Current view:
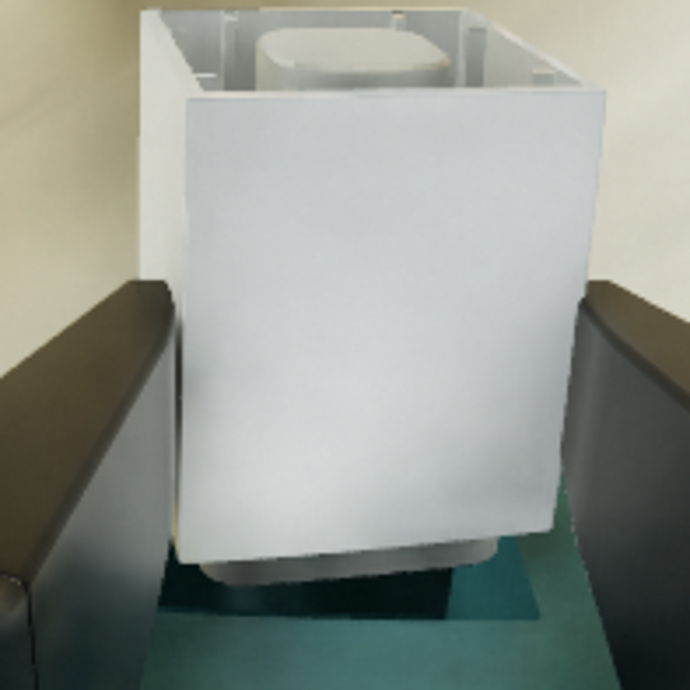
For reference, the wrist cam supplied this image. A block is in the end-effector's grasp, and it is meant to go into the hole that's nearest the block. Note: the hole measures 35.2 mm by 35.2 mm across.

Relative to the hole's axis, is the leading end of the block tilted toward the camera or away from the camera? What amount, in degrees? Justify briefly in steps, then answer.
If it were straight, the block would be seen about 58° from end-on
It's seen about 59° from end-on
Its rear end leans 59 - 58 = 1° away from the camera, so its leading end points toward the camera
=> 1° toward
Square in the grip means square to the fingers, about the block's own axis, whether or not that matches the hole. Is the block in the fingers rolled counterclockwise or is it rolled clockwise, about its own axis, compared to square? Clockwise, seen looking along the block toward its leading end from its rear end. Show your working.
Across its leading end, its midline runs from [184, 509] to [461, 488]
Square in the fingers, that would run from [183, 496] to [466, 500]
So it's rolled about 10° counterclockwise
=> counterclockwise
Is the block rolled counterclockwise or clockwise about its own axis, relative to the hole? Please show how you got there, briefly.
Across its leading end, its midline runs from [184, 509] to [461, 488]
Matched to the hole, that would run from [183, 497] to [466, 499]
So it's rolled about 9° counterclockwise
=> counterclockwise
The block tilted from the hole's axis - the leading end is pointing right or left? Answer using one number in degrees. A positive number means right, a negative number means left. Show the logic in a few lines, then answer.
Leading end at [326, 499]
30 mm back along its center line: [345, 195]
If it were straight, that would be at [355, 196]
The difference has a component of 9.9 px left
At about 11.79 px/mm, that's 9.9 / 11.79 = 0.8 mm
Its rear end leans asin(0.8 / 30) = 2° that way, so its leading end points right
=> +2
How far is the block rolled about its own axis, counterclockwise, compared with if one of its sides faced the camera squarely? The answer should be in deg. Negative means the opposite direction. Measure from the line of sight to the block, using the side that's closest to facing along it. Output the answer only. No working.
+15
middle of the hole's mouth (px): [322, 507]
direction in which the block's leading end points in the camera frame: [-0.02, 0.97, 0.26]
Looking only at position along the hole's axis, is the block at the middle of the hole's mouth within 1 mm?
yes
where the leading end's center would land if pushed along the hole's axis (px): [325, 508]
